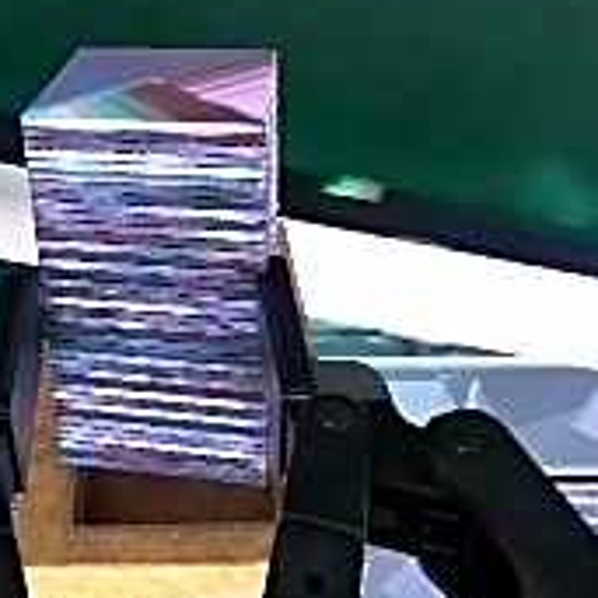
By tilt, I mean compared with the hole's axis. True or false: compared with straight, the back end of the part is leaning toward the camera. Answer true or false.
false

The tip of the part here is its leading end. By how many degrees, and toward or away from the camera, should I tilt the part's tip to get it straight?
7 degrees, away from the camera.

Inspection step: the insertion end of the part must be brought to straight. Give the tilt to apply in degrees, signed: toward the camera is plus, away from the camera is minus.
-7°

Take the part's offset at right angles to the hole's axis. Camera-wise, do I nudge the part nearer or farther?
nearer

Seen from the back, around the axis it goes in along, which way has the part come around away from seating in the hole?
Clockwise

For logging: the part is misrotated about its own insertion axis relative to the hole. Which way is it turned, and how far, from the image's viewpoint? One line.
clockwise 11 degrees

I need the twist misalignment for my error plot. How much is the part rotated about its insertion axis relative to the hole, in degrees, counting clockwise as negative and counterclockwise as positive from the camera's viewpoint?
-11°

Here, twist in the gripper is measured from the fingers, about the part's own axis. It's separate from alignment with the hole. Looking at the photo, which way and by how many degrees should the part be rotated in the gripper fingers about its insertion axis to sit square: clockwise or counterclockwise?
counterclockwise, 12°
